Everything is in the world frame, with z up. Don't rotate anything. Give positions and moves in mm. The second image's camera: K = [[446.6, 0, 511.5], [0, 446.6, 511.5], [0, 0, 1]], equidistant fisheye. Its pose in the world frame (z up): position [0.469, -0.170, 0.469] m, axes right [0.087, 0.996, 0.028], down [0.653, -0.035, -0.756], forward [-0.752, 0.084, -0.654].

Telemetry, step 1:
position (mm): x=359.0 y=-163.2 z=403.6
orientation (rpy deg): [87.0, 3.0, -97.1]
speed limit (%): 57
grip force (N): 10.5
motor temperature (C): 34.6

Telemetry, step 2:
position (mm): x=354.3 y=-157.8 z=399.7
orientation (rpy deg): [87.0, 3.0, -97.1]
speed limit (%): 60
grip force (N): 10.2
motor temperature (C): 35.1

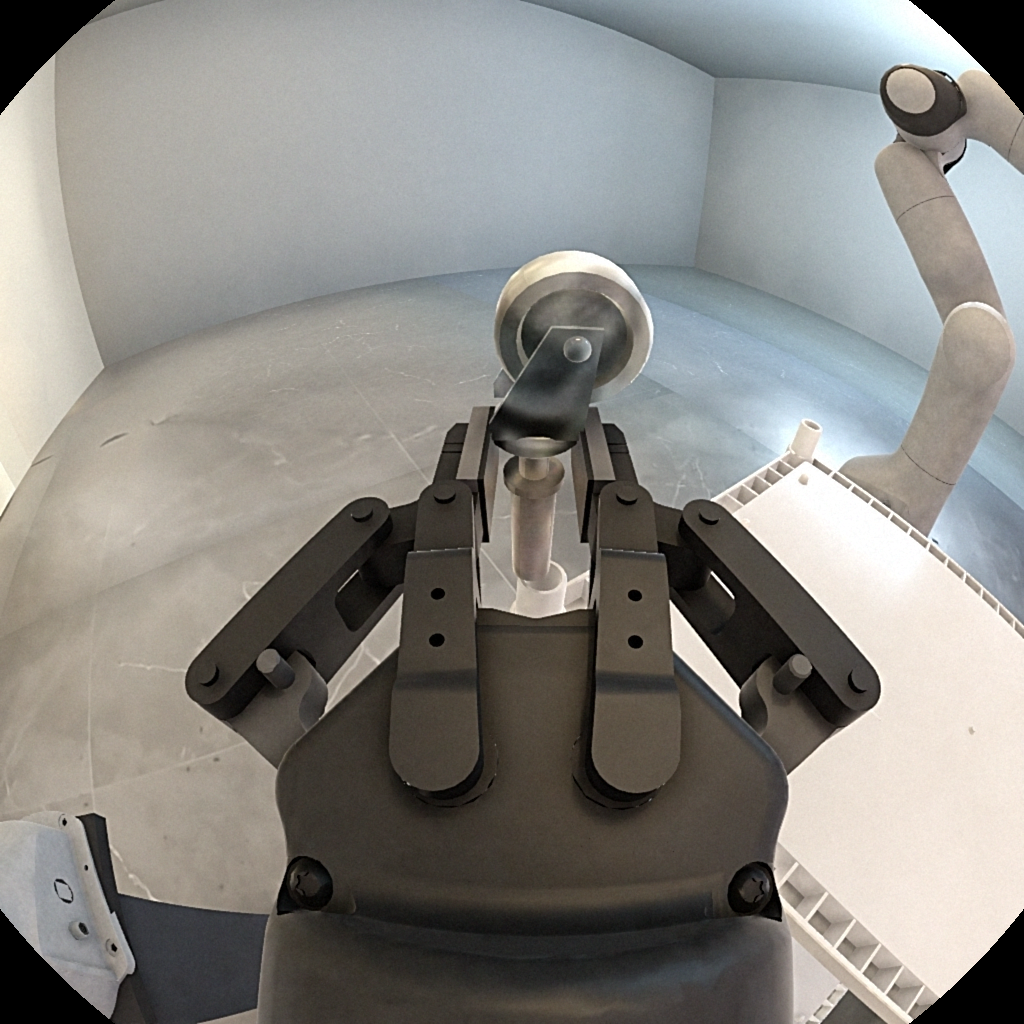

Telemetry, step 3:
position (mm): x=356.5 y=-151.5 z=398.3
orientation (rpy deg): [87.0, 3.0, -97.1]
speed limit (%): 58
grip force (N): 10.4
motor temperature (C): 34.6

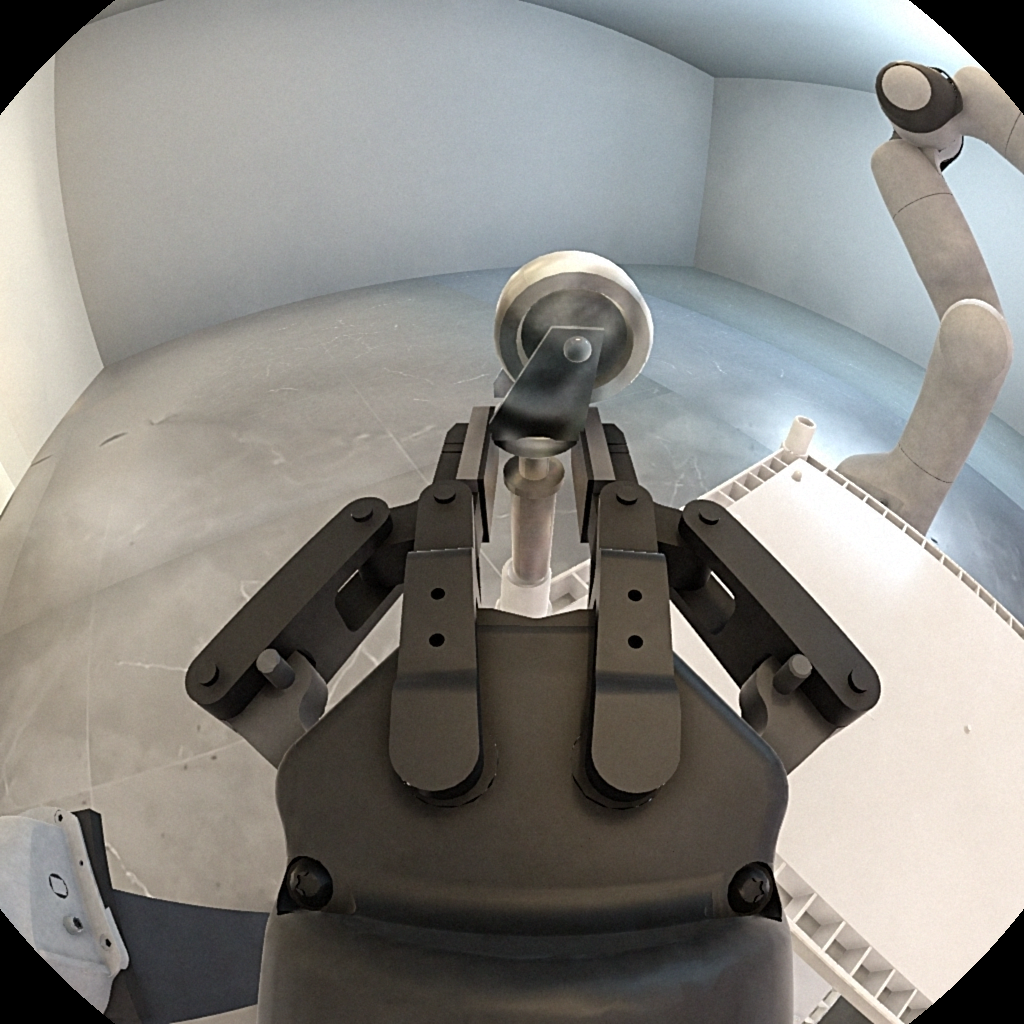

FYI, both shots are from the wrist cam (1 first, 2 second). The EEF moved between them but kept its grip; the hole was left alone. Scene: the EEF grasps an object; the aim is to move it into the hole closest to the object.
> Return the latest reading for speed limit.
58%

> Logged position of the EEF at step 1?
x=359.0 y=-163.2 z=403.6

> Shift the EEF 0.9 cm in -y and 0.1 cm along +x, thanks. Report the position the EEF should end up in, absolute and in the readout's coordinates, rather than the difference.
x=357.5 y=-160.5 z=398.3

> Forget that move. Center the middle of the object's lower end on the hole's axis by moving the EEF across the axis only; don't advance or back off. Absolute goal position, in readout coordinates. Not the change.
x=354.6 y=-152.8 z=398.3
